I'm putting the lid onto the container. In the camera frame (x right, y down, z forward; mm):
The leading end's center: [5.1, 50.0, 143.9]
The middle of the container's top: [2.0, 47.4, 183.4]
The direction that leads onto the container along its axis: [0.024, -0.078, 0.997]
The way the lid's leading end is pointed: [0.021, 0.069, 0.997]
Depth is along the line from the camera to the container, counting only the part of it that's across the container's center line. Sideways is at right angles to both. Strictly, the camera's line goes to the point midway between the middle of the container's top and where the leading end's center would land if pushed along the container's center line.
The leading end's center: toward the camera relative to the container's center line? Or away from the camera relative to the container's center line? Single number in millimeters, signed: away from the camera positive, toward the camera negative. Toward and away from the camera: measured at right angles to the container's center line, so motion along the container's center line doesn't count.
-0.5
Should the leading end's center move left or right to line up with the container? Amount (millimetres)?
4.0 mm left
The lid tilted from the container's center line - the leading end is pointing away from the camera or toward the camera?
away
